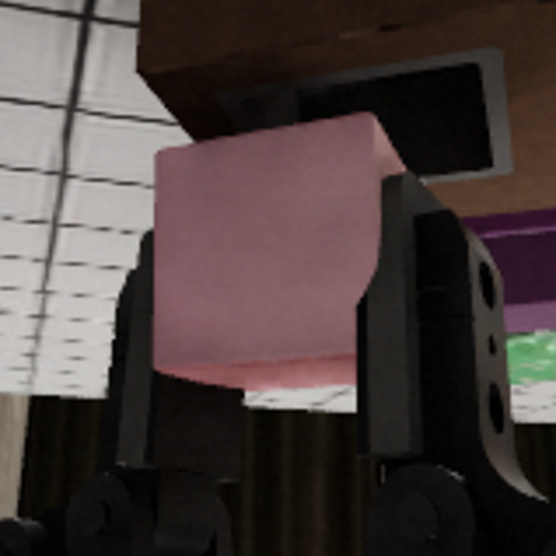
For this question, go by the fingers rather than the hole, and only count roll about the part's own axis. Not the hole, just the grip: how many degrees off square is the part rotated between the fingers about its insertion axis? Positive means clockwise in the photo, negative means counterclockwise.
11°
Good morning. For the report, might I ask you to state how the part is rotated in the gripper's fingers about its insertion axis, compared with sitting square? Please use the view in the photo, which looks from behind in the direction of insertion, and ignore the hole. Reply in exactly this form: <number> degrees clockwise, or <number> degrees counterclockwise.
11 degrees clockwise
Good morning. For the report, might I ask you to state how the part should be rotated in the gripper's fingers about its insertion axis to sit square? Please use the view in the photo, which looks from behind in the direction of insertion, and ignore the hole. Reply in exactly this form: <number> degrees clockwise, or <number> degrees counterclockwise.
11 degrees counterclockwise
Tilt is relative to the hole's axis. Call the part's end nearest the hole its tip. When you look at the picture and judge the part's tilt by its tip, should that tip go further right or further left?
The tip should go further right.
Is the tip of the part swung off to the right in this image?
No.
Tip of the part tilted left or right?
Left
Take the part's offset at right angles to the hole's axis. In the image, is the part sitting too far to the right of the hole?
No
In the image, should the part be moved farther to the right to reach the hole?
Yes
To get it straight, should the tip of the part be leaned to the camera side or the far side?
Lean it 6° to the far side.
